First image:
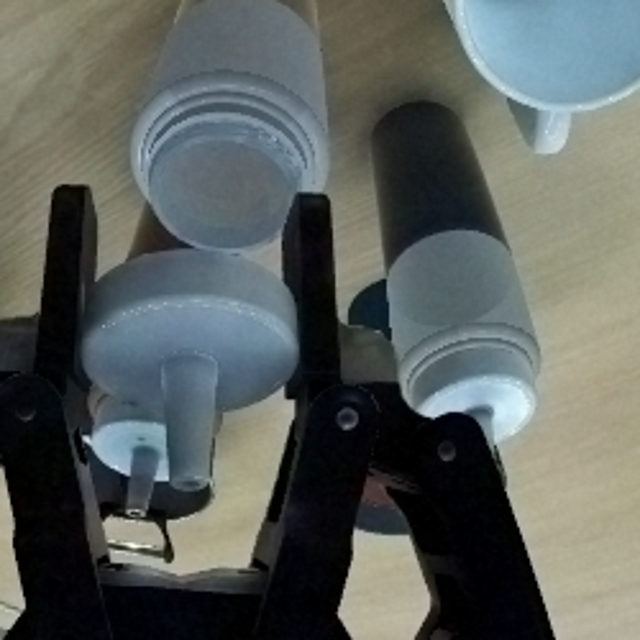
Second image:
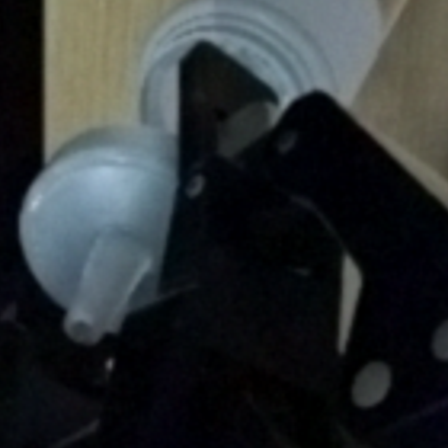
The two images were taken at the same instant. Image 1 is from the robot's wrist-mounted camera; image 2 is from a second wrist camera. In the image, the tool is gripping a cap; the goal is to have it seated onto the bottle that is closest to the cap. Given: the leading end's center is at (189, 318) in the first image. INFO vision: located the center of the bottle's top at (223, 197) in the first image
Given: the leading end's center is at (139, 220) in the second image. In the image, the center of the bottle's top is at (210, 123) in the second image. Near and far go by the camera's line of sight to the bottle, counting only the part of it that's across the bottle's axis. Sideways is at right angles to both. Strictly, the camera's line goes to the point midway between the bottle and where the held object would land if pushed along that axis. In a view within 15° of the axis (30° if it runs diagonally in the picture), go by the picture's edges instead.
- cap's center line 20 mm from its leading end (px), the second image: (107, 281)

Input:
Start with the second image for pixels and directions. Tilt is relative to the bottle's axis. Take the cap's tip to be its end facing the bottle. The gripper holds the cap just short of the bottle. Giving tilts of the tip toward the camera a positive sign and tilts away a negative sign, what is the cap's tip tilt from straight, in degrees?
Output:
-6°

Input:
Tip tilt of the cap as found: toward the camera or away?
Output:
As found, the tip is tilted 6° away from the camera.
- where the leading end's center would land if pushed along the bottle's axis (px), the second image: (208, 139)
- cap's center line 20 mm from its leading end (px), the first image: (189, 412)
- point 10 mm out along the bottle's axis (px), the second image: (193, 143)

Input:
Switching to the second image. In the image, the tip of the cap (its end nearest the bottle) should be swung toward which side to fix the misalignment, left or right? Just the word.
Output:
right

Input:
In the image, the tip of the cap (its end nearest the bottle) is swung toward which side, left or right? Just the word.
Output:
left
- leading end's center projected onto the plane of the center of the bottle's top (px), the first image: (208, 204)
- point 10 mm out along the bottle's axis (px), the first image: (219, 226)

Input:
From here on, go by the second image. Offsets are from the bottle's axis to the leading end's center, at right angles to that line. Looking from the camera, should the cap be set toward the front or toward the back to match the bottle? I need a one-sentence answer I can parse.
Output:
It should be set toward the front.

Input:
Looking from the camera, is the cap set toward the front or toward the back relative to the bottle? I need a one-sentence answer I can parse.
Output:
It is set toward the back.
